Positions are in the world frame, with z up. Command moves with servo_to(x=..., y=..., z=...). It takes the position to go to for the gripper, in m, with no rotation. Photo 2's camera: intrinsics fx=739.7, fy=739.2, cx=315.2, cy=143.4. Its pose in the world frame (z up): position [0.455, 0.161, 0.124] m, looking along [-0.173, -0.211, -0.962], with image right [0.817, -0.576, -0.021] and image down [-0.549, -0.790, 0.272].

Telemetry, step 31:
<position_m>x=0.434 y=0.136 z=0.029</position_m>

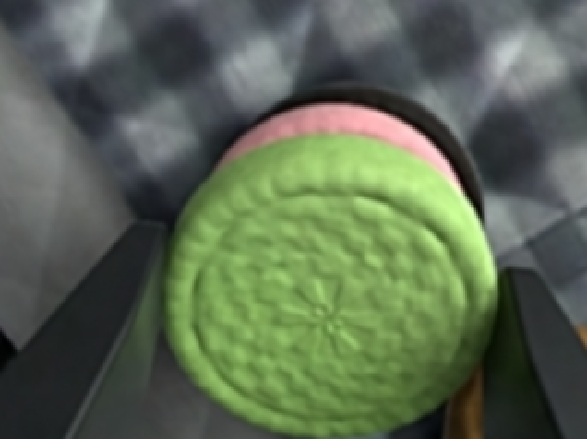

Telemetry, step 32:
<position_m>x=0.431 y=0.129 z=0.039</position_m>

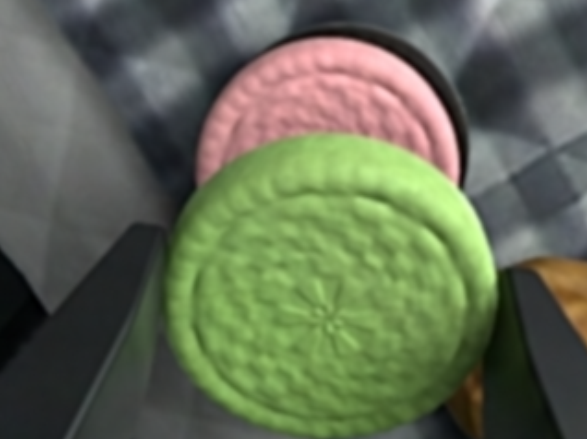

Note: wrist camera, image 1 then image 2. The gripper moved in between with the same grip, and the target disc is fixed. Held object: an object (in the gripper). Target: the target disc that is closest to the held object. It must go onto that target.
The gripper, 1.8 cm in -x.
servo_to(x=0.413, y=0.129, z=0.039)

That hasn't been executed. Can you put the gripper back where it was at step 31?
servo_to(x=0.434, y=0.136, z=0.029)
